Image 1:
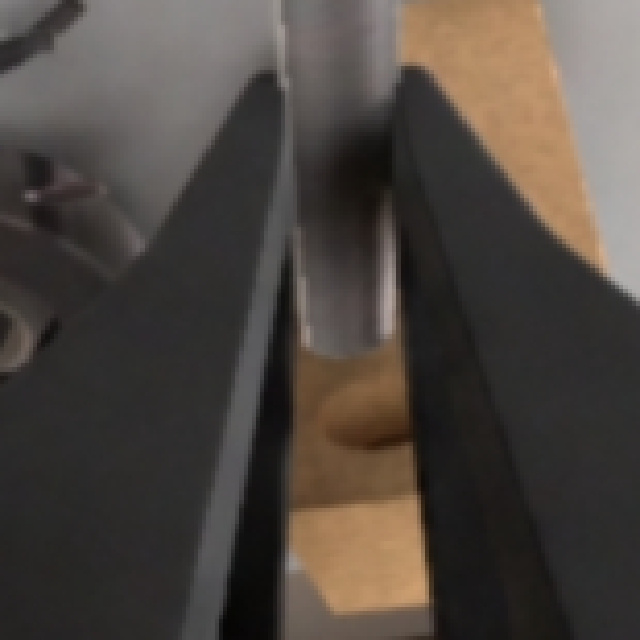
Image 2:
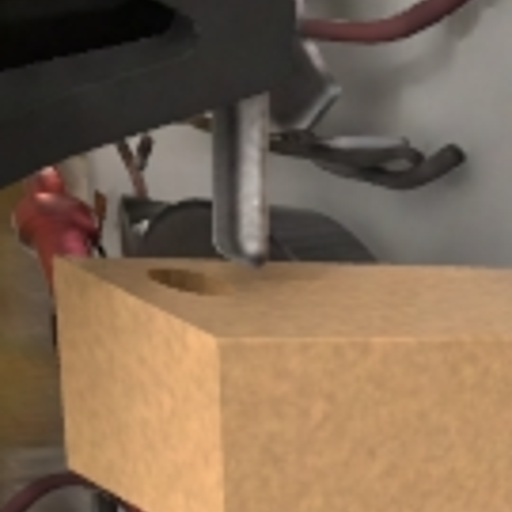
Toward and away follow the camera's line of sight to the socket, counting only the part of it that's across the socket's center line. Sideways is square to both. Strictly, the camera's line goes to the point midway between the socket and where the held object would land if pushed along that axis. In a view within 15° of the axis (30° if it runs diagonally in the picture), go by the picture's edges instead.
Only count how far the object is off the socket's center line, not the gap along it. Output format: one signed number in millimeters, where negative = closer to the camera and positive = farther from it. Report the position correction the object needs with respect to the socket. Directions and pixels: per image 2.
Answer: -7.1
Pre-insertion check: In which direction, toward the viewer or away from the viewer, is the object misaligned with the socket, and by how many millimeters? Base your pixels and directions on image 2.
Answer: Away from the viewer, 7.1 mm
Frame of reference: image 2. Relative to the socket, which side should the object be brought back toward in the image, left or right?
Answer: Left
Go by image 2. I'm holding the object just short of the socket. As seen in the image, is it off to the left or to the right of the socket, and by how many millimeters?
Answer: To the right, 6.3 mm
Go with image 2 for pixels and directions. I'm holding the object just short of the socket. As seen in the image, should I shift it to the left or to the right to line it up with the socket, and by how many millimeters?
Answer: To the left, 6.3 mm
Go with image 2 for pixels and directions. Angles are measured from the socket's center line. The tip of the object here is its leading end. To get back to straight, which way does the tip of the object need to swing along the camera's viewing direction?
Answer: Toward the camera
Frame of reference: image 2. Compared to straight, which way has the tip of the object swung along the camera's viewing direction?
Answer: Away from the camera
